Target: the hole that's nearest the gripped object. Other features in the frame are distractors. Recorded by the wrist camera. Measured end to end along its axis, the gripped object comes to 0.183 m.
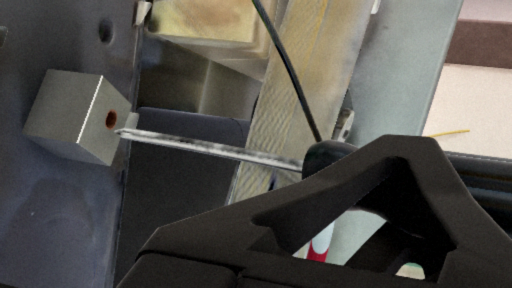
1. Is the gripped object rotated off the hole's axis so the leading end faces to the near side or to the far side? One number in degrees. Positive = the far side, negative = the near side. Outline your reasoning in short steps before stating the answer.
If it were straight, the gripped object would be seen about 58° from end-on
It's seen about 43° from end-on
Its rear end leans 58 - 43 = 15° to the near side, so its leading end points to the far side
So: +15
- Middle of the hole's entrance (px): [111, 119]
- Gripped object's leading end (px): [114, 131]
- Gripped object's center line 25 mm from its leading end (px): [162, 139]
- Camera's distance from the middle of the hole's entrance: 21.8 cm
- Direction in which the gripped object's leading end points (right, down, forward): [-0.84, -0.13, 0.53]
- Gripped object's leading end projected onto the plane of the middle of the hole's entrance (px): [108, 130]
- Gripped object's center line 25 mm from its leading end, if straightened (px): [171, 140]
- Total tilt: 15°
